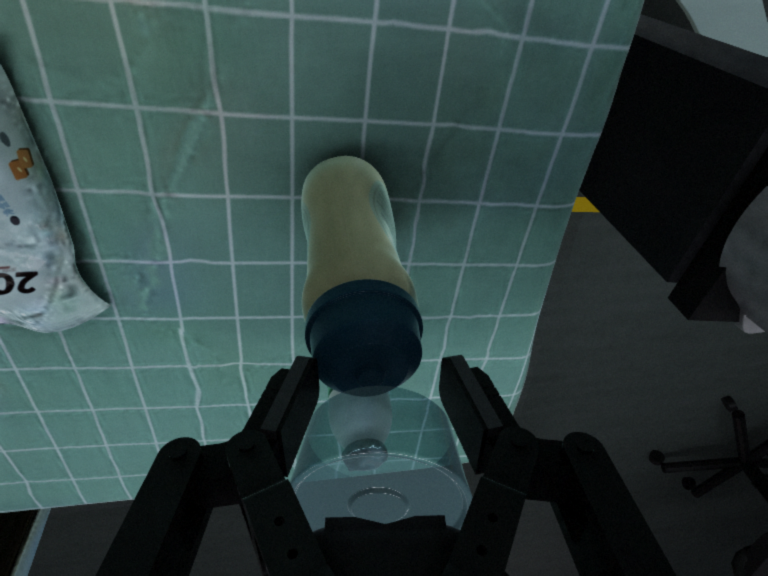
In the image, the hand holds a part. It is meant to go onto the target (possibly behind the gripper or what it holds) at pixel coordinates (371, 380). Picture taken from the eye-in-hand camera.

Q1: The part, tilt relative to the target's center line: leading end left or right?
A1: right
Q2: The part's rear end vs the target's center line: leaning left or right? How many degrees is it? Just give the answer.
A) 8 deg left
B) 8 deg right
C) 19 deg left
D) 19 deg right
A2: A
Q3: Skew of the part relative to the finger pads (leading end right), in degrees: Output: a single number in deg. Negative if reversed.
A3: 2
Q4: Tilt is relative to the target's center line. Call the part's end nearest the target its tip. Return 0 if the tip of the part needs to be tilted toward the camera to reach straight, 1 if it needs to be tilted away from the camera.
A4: 0
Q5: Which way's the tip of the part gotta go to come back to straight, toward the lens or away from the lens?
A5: Toward
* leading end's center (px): (379, 436)
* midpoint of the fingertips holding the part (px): (379, 372)
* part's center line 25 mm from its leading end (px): (378, 507)
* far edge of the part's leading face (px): (385, 480)
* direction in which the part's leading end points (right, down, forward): [0.00, -0.56, 0.83]
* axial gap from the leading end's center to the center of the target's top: 24.8 mm
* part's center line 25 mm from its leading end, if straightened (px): (390, 510)
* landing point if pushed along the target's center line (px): (371, 379)
